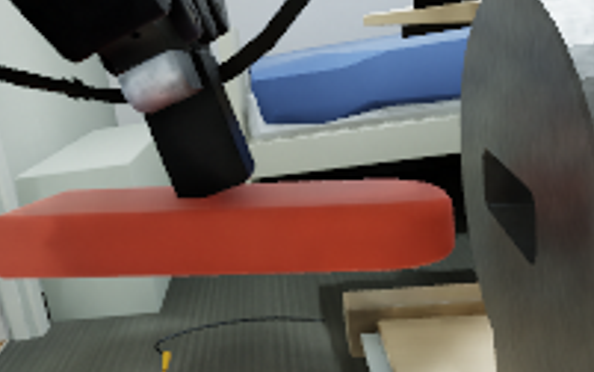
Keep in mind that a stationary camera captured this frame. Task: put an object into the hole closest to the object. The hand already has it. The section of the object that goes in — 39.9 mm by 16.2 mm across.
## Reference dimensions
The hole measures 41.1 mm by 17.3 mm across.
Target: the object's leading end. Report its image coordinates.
x=451, y=217
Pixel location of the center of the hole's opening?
x=505, y=199
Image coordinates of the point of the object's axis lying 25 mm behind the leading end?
x=343, y=221
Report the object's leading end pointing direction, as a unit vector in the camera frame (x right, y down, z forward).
[0.95, -0.07, -0.30]
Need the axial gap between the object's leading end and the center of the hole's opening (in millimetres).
12.7
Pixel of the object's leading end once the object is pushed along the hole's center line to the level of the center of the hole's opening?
x=510, y=214
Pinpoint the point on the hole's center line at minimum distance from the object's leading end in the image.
x=447, y=203
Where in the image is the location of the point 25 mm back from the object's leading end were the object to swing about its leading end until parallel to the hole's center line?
x=343, y=223
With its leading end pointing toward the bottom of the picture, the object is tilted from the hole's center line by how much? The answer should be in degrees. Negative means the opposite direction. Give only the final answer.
1
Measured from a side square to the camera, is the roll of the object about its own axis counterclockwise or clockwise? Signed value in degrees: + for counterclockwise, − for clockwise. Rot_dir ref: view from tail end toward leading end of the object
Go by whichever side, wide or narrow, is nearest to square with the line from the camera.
-14
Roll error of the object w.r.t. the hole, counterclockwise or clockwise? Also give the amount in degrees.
8 degrees counterclockwise
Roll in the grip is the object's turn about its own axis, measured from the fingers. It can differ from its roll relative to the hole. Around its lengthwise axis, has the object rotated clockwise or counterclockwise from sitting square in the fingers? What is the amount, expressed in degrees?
2 degrees counterclockwise
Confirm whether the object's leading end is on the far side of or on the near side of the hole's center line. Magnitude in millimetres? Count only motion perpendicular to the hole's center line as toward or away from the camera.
Can't tell exactly from this view: probably between 9.0 mm to the near side and 3.0 mm to the far side. A closer look or another angle would help.
